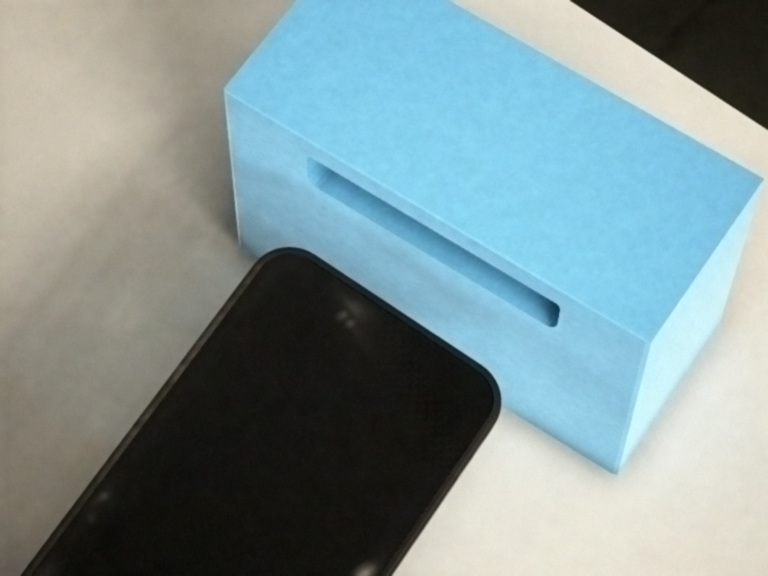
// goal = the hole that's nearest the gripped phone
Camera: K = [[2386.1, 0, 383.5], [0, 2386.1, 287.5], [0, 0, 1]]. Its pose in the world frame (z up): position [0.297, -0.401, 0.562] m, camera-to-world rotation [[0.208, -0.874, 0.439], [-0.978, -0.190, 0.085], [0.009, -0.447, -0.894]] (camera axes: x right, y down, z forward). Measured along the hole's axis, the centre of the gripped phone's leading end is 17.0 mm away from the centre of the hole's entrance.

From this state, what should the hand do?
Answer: Twist the gripped phone 8° counterclockwise, as seen from its back end. Move the gripped phone 4 mm left and 7 mm towards the camera. Then slide it straight in.
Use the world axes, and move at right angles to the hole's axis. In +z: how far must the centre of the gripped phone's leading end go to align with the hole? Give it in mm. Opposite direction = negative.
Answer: 8
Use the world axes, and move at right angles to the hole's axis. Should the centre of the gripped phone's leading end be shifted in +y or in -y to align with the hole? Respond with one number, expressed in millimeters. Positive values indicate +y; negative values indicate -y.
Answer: 2
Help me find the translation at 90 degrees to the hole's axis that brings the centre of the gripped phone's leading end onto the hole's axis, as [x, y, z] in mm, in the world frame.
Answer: [0.6, 1.6, 7.8]
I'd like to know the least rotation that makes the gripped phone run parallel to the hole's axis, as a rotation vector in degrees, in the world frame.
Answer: [1, 1, -1]
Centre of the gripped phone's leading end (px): (396, 314)
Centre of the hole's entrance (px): (430, 242)
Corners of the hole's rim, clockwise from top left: (306, 154), (560, 306), (556, 331), (307, 182)
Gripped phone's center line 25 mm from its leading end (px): (337, 396)
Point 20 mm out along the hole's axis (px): (383, 305)
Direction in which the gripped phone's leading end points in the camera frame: [0.55, -0.76, 0.36]
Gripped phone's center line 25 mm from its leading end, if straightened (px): (335, 395)
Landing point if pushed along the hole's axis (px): (435, 261)
